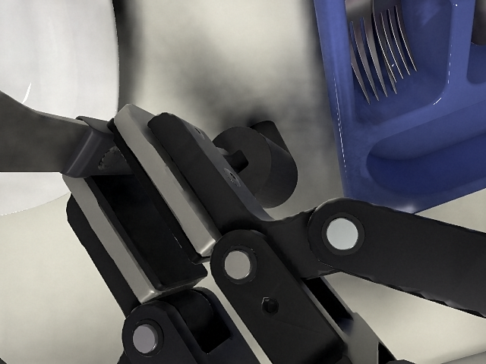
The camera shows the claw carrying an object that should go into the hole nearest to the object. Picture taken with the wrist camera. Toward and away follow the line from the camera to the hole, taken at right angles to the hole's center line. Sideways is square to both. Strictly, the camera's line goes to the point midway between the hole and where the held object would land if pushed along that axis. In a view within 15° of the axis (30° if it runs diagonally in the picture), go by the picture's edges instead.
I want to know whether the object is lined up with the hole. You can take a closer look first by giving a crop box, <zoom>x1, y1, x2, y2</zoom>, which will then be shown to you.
<zoom>190, 110, 290, 210</zoom>
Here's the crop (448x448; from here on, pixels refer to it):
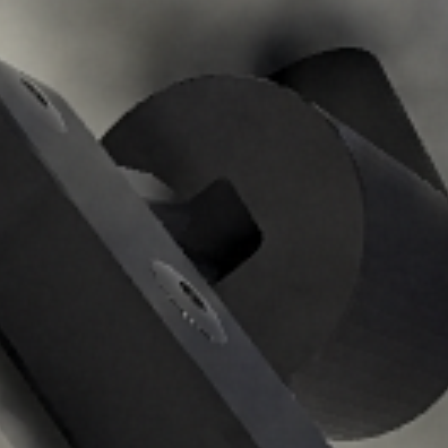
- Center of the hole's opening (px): (205, 239)
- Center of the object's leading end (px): (151, 222)
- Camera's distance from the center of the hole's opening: 19.7 cm
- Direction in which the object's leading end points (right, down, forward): [0.22, -0.03, 0.98]
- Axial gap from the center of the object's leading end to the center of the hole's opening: 10.4 mm
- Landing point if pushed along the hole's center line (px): (192, 239)
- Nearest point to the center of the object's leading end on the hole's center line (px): (165, 222)
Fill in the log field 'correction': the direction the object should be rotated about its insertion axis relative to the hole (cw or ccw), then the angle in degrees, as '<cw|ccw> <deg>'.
cw 18
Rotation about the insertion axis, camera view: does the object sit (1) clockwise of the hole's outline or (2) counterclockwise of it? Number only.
2
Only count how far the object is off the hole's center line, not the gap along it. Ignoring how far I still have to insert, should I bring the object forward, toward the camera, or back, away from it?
I should bring it forward.
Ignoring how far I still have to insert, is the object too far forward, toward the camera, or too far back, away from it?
It's too far back.
